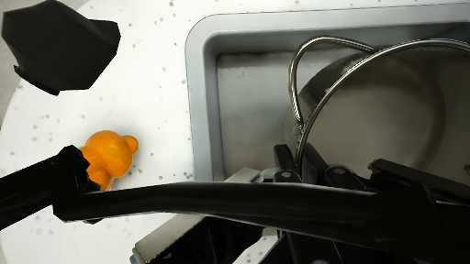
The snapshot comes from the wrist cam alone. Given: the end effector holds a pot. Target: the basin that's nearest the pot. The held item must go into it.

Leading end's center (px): [356, 129]
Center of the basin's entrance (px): [344, 127]
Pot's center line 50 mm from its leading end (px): [396, 153]
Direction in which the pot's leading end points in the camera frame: [-0.07, -0.29, 0.95]
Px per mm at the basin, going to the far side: 1.1
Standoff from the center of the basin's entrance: 16.5 mm
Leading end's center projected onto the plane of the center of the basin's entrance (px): [346, 126]
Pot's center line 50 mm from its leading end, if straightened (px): [398, 143]
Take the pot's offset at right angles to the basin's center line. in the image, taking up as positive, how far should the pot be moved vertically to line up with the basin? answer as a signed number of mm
-1.4 mm
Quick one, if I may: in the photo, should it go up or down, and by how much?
Down, 1.4 mm
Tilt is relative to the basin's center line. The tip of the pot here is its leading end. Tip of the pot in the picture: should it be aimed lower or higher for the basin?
lower
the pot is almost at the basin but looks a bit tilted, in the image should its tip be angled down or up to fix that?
its tip should be angled down.
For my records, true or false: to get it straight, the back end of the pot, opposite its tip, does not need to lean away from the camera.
True
